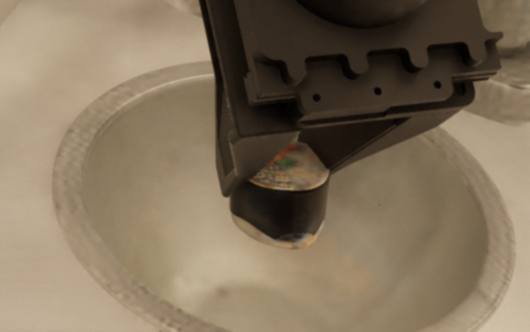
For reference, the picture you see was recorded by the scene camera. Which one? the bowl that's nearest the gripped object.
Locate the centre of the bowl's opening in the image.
(287, 199)
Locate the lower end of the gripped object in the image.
(279, 222)
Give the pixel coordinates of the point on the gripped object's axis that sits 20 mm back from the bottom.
(287, 173)
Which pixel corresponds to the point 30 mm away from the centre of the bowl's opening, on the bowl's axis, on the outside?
(304, 131)
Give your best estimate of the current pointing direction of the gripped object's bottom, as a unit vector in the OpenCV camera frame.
[-0.14, 0.84, 0.53]
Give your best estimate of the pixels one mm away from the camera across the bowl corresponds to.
1.8
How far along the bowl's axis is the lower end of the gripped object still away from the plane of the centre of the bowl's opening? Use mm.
2.1 mm
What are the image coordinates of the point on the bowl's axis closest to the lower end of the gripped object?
(288, 194)
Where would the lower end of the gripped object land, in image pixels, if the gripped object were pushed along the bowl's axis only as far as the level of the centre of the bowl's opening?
(277, 227)
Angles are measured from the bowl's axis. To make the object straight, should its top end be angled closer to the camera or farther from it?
It should be angled closer to the camera.
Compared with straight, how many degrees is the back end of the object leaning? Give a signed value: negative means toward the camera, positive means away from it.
+6°
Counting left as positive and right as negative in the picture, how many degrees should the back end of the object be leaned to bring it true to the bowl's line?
-4°
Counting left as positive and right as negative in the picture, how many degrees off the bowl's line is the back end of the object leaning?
4°
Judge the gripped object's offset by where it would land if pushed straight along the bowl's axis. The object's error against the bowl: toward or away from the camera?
Toward
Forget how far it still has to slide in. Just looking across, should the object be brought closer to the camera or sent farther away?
farther away
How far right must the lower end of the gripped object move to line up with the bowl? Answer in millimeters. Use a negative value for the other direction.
+0.9
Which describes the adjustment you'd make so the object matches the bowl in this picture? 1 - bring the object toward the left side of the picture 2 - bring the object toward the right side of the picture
2
